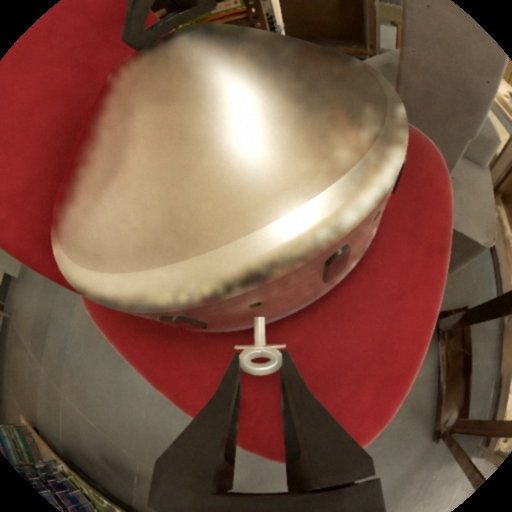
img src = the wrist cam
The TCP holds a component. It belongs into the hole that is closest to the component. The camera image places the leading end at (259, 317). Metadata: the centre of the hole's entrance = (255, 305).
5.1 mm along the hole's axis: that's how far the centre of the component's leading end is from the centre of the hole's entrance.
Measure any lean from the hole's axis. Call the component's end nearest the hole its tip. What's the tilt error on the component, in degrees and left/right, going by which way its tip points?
16° right

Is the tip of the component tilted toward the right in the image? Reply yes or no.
yes

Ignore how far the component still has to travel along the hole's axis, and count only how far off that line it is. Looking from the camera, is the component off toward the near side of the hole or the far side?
Far side

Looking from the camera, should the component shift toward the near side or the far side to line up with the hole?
Near side
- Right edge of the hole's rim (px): (261, 303)
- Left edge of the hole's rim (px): (250, 307)
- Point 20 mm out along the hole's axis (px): (268, 342)
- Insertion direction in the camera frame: [-0.30, -0.85, 0.44]
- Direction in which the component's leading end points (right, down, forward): [-0.03, -0.93, 0.36]
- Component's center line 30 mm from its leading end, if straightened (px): (276, 370)
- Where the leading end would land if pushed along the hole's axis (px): (256, 308)
